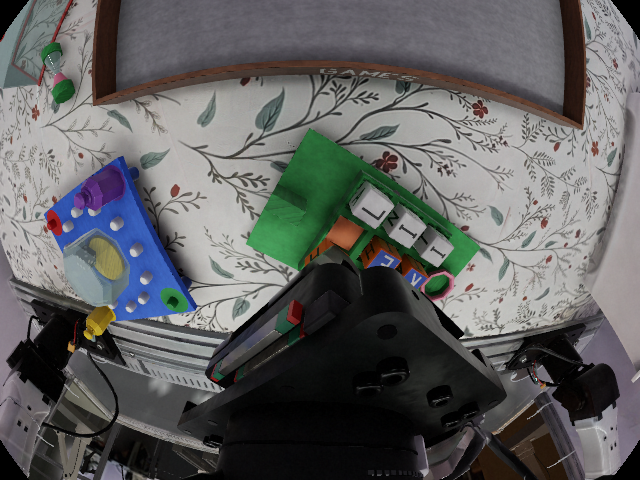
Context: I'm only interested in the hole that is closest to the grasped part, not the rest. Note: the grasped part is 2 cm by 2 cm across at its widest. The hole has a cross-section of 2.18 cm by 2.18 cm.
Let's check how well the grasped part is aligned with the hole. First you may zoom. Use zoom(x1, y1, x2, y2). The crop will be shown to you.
zoom(250, 150, 400, 300)
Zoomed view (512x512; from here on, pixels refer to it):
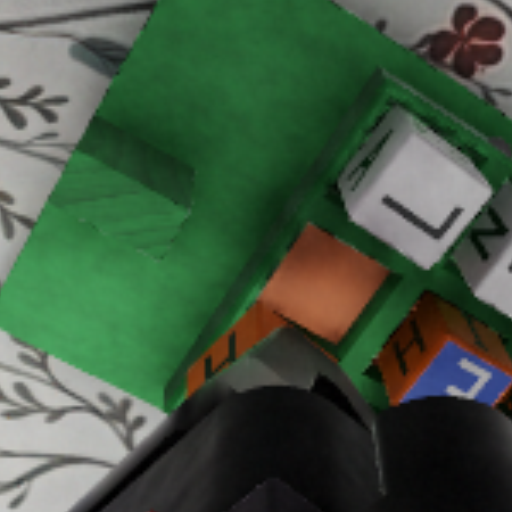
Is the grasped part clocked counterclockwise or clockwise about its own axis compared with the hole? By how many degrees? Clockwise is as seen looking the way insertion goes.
Clockwise, 10.1 deg
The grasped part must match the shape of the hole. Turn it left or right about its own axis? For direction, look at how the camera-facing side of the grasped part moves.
Left
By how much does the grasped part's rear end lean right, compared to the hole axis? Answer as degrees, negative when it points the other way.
0.2
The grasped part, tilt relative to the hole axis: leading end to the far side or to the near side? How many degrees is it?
Near side, 3.1 deg
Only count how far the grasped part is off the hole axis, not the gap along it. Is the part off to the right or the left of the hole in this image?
The left
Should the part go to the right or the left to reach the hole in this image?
The right
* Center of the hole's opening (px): (325,293)
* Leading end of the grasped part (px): (262,365)
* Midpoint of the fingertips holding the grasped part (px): (265,395)
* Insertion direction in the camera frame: [-0.01, -0.46, 0.89]
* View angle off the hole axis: 27.1 deg
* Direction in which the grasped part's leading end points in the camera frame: [-0.02, -0.50, 0.86]
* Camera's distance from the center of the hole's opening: 18.3 cm
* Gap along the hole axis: 25.8 mm
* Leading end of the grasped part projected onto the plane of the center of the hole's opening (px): (257,300)
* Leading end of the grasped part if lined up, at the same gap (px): (339,357)
